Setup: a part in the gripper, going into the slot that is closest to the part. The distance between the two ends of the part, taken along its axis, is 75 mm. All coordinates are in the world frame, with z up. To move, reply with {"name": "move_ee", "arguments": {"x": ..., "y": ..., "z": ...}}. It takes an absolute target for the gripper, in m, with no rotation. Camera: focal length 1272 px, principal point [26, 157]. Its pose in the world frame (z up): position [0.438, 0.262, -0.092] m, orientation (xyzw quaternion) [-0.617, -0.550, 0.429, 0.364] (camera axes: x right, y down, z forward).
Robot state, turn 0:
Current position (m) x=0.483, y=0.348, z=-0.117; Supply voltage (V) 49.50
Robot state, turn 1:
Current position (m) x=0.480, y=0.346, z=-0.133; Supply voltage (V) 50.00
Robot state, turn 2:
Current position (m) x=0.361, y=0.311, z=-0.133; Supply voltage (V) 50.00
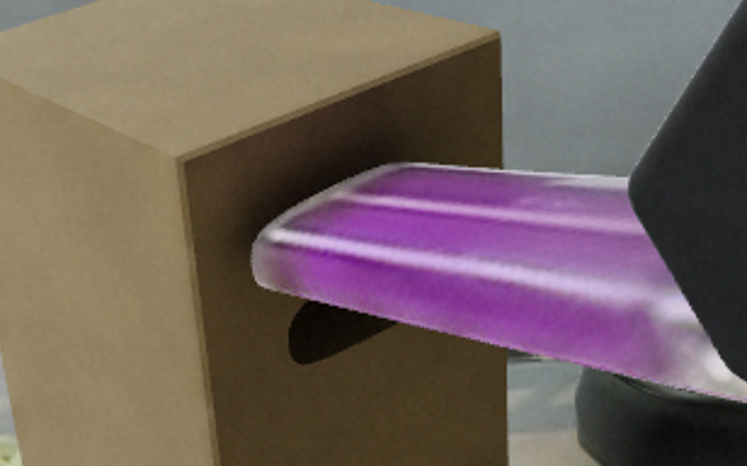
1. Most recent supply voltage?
50.00 V
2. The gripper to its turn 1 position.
{"name": "move_ee", "arguments": {"x": 0.480, "y": 0.346, "z": -0.133}}
